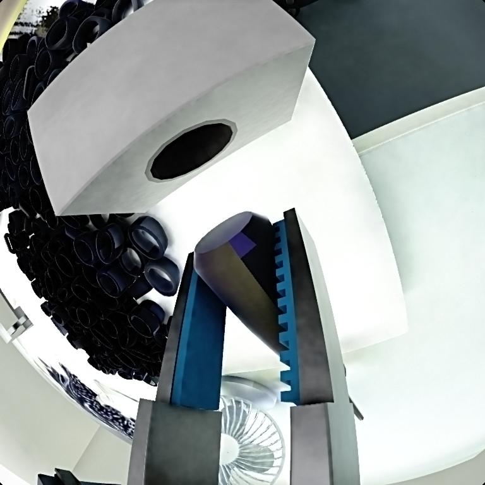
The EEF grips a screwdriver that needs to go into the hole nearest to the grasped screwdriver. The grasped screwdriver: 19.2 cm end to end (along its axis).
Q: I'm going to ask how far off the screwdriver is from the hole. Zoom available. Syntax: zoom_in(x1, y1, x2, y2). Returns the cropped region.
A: zoom_in(50, 40, 350, 340)
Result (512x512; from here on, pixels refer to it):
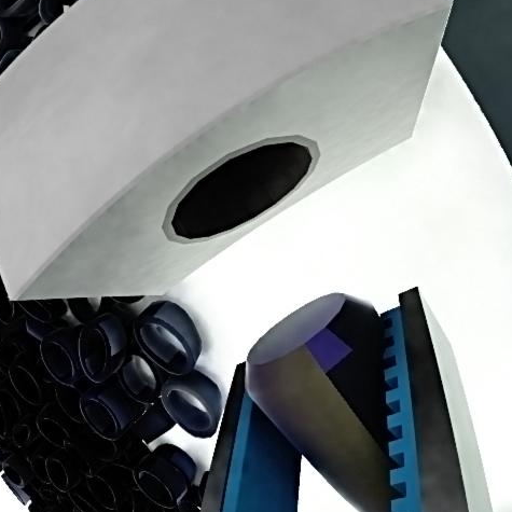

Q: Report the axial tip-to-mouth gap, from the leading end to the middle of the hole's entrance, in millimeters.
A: 25 mm

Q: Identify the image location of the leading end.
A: (292, 325)

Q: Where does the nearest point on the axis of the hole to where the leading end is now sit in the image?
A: (315, 311)

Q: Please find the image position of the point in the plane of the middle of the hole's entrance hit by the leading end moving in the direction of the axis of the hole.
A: (218, 200)

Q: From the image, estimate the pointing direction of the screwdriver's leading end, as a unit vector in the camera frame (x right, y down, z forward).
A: [-0.54, -0.77, -0.35]

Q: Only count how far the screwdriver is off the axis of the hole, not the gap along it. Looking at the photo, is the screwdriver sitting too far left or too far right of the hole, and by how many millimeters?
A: Too far left, 4 mm

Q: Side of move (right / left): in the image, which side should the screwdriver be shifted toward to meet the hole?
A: Right

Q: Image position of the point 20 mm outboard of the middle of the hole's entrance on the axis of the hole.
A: (300, 286)

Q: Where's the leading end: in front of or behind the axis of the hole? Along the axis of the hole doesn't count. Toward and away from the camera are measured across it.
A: In front

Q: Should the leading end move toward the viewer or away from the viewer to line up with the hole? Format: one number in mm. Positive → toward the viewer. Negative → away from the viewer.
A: -4

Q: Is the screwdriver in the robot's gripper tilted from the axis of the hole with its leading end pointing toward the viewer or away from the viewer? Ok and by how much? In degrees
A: Toward, 17°

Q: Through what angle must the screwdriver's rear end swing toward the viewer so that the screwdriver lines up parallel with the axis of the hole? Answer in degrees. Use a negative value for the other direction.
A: 17

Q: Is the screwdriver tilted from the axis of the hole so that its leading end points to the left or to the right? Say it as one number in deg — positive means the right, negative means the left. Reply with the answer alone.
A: -4

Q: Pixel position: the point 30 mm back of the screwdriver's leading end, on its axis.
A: (380, 446)
